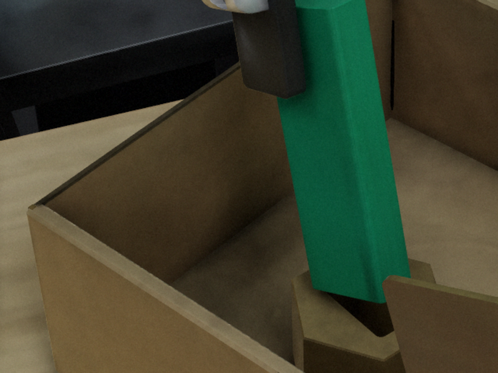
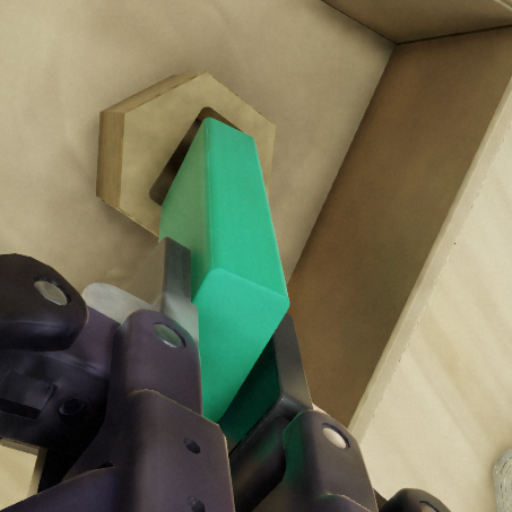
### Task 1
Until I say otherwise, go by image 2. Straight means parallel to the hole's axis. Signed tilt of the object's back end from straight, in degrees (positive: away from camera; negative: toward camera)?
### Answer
-13°
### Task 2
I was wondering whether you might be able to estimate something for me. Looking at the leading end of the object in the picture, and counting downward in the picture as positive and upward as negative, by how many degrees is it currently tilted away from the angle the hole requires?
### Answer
-18°
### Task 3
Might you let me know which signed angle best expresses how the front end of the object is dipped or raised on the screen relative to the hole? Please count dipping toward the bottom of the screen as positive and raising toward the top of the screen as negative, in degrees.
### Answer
-18°
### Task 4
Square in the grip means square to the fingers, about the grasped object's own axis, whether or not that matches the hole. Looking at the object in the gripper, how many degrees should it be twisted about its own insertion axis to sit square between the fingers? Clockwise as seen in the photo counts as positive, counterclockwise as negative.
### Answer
10°
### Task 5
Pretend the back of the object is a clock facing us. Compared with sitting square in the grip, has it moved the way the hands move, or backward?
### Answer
It has moved backward, 10°.
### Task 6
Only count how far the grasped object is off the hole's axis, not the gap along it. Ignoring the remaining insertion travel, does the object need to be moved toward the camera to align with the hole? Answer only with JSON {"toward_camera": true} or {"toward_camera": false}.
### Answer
{"toward_camera": true}
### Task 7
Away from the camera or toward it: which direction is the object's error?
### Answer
Away from the camera.
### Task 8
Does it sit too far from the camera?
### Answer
Yes.
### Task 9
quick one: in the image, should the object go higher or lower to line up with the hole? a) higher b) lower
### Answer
a
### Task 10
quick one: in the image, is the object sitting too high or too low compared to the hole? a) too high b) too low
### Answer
b
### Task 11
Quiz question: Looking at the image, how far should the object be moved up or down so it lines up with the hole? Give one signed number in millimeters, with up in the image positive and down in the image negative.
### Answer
+1.6 mm
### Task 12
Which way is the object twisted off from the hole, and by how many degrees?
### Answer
Counterclockwise, 11°
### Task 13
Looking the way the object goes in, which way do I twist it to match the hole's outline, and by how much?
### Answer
Clockwise, 11°
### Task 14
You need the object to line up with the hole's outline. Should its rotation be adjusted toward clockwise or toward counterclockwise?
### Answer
It should be adjusted toward clockwise.
